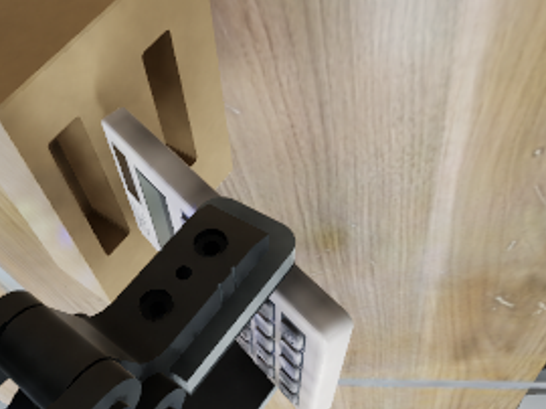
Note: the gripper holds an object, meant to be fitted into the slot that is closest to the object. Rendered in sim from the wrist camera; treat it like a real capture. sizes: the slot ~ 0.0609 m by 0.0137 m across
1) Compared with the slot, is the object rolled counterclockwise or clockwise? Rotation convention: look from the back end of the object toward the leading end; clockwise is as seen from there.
Clockwise

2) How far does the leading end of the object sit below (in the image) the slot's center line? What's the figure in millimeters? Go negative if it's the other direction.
-12

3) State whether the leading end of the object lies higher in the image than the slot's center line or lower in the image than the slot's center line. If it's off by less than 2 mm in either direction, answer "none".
Higher

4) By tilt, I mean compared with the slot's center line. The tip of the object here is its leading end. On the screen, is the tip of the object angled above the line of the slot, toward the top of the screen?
Yes

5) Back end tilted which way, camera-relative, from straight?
Toward the camera.

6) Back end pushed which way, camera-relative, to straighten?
Away from the camera.
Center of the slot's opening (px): (95, 195)
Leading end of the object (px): (131, 174)
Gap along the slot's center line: 8 mm
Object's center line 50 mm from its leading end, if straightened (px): (264, 244)
